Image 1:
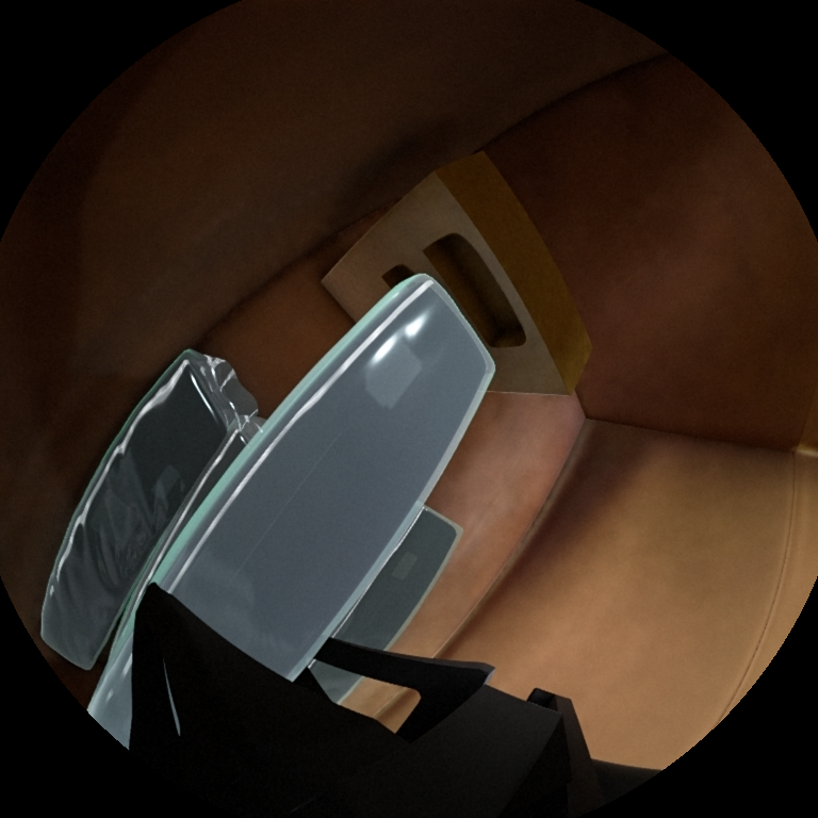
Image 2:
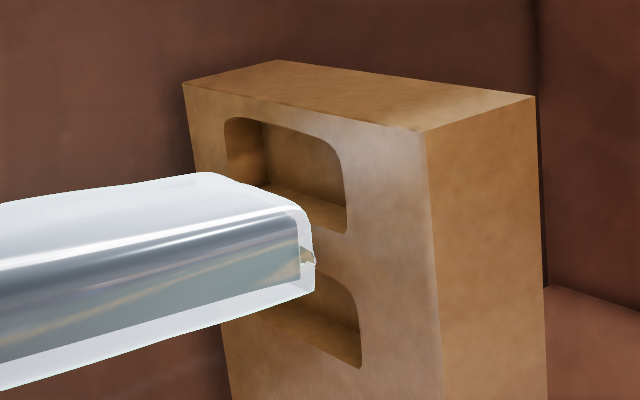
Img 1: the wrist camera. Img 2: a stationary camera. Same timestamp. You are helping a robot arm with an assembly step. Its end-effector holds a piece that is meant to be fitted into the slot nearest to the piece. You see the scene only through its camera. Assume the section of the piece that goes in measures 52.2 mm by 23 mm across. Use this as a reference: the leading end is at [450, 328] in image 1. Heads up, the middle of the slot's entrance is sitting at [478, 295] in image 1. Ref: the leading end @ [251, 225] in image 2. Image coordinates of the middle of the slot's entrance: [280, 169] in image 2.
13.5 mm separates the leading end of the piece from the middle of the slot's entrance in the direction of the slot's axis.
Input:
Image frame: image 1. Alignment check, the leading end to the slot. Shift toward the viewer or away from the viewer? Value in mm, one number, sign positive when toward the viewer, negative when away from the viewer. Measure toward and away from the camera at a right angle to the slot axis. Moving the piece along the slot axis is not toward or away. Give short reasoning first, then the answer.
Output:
Image 1: leading end at [450, 328], slot at [478, 295]
Image 2: leading end at [251, 225], slot at [280, 169]
Let g be the gap along the axis, d the offset away from image 1's camera, and s the offset to the right in image 1
s ≈ 0.7 mm
In image 1 it looks 17.4 mm out along the axis: 0.74 g + 0.68 d = 17.4
In image 2 it looks 10.9 mm across the axis (down is positive): 1.0 d - 0.05 s = 10.9
Solving: g = 13.5 mm, d = 10.9 mm
Answer: 10.9
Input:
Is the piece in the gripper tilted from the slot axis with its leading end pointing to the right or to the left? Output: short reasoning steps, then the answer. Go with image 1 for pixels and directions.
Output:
Leading end at [450, 328]
50 mm back along its center line: [374, 427]
If it were straight, that would be at [367, 423]
The difference has a component of 7.2 px to the right
At about 3.02 px/mm, that's 7.2 / 3.02 = 2.4 mm
Its back end leans asin(2.4 / 50) = 3° that way, so its leading end points to the left
Answer: Left
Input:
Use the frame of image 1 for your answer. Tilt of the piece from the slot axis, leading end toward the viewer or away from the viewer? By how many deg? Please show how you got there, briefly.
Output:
If it were straight, the piece would be seen about 56° from end-on
It's seen about 53° from end-on
Its back end leans 56 - 53 = 3° toward the viewer, so its leading end points away from the viewer
Answer: 3° away
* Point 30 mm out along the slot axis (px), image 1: [434, 343]
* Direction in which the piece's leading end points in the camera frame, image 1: [0.56, -0.75, 0.35]
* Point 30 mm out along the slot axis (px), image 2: [177, 202]
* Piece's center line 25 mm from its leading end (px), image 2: [162, 250]
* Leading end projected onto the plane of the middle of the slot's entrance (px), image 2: [295, 210]
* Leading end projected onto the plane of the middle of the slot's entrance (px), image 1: [468, 309]
